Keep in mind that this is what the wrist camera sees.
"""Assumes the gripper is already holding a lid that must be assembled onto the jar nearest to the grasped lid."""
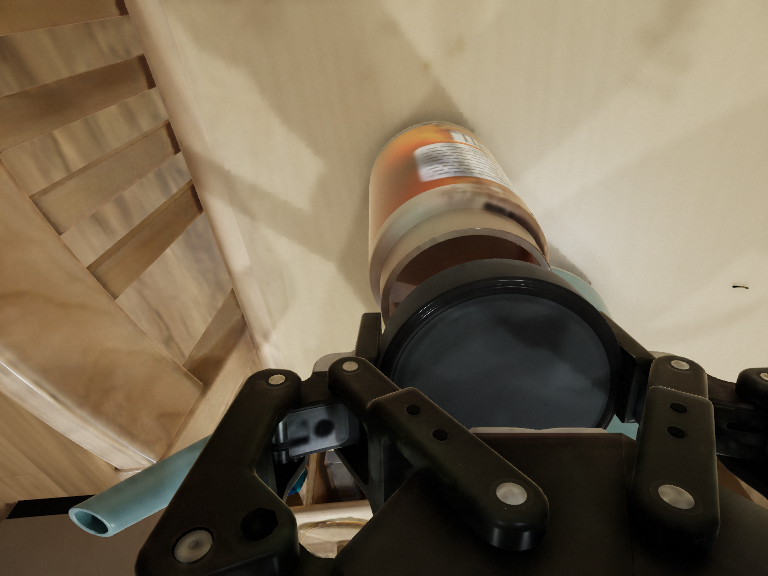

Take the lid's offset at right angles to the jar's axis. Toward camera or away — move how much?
4.2 mm toward the camera.
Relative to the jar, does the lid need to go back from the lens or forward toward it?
Forward toward the lens, 4.2 mm.
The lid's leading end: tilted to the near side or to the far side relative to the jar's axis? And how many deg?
far side, 15°
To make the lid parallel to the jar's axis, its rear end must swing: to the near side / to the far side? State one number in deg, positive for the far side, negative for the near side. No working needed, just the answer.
15
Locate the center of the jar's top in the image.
(467, 305)
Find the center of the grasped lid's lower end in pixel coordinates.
(487, 364)
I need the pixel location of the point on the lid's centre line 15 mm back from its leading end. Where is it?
(497, 389)
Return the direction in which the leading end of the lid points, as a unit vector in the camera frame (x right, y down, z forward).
[0.01, -0.35, 0.94]
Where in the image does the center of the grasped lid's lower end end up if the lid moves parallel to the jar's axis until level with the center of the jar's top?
(472, 312)
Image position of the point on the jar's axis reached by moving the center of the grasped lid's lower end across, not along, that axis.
(482, 356)
